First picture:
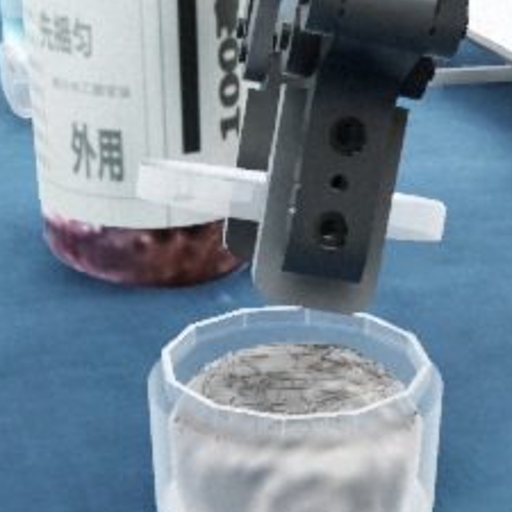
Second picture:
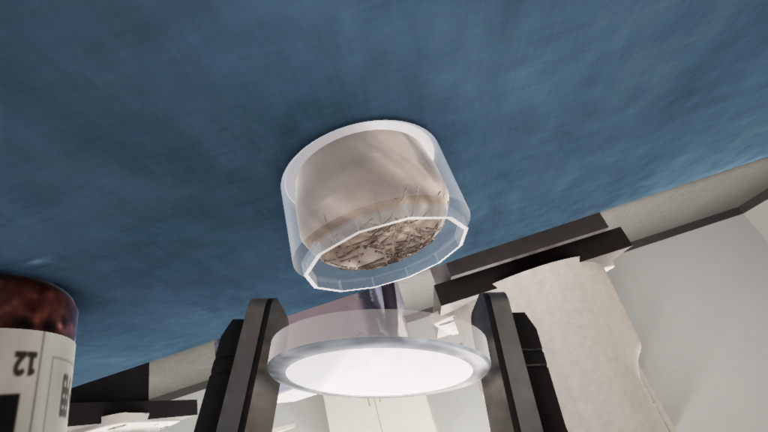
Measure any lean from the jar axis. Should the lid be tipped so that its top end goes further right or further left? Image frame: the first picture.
left
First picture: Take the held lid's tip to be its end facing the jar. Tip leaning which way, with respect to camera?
Toward the camera.
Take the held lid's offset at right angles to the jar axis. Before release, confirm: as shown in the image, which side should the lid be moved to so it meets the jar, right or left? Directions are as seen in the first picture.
Right
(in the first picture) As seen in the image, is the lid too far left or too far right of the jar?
Too far left
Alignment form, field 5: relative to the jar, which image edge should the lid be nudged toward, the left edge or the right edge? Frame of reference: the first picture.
Right edge
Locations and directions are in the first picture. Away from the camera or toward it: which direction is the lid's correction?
Toward the camera.
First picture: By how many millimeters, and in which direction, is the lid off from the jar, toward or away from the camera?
10 mm away from the camera
